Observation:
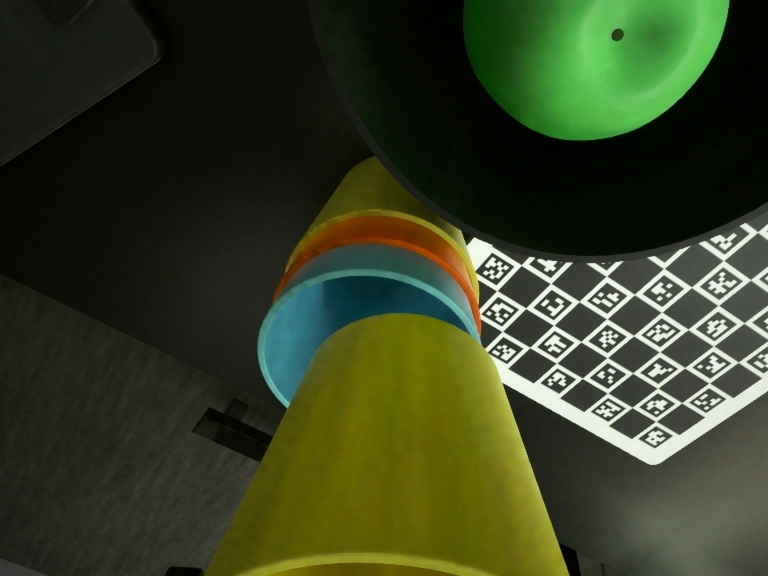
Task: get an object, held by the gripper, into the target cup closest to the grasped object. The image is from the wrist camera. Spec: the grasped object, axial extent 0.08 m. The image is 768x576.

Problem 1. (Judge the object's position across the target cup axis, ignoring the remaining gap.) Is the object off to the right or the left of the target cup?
It's off to the right.

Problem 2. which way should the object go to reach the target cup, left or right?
left

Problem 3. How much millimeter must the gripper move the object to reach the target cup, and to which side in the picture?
11.6 mm to the left

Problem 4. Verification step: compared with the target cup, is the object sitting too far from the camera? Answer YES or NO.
NO

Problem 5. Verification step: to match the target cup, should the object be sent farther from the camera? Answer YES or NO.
YES

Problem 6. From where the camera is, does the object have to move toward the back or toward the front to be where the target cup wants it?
back

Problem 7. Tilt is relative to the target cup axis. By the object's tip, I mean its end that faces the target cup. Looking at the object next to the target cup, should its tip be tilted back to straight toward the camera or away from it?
Its tip should be tilted back toward the camera.
